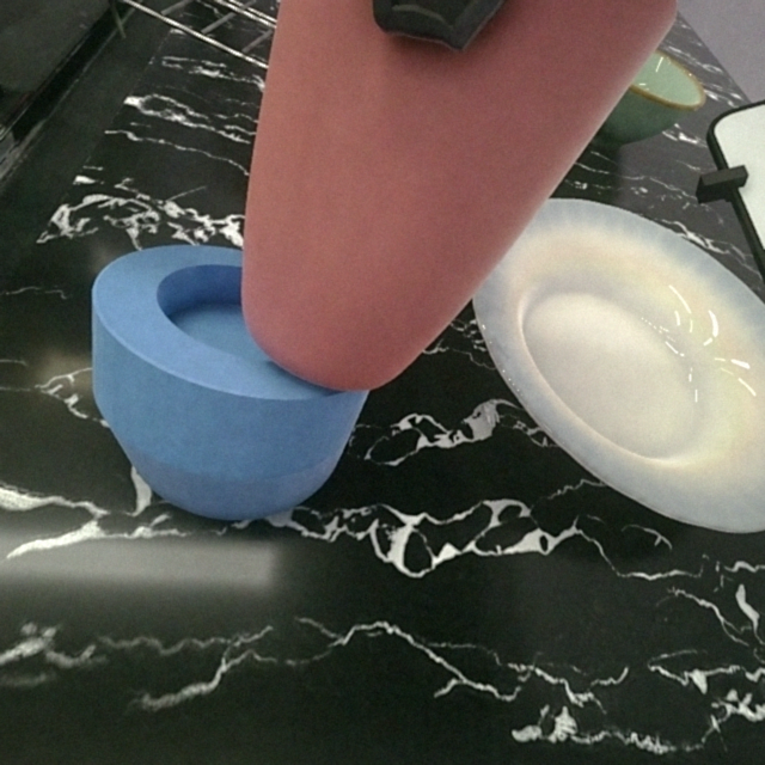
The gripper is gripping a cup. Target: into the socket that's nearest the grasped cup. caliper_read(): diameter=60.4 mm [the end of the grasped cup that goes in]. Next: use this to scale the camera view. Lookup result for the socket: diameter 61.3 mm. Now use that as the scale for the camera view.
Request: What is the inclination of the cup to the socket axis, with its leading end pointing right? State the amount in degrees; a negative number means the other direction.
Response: -5

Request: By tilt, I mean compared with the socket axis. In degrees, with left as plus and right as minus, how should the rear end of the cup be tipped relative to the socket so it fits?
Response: +5°

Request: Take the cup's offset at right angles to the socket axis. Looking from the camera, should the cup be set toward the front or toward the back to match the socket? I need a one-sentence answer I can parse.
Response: It should be set toward the back.

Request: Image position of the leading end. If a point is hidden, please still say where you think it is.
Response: [321, 342]

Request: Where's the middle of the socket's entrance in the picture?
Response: [255, 307]

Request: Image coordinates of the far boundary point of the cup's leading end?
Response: [326, 307]

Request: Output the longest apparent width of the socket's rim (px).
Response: 189

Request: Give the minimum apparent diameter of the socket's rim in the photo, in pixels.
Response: 87

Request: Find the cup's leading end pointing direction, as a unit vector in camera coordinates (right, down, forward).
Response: [-0.42, 0.74, 0.52]

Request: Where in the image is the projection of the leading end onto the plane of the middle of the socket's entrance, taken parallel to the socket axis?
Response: [320, 346]

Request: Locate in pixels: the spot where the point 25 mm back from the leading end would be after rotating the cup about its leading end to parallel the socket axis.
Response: [344, 274]
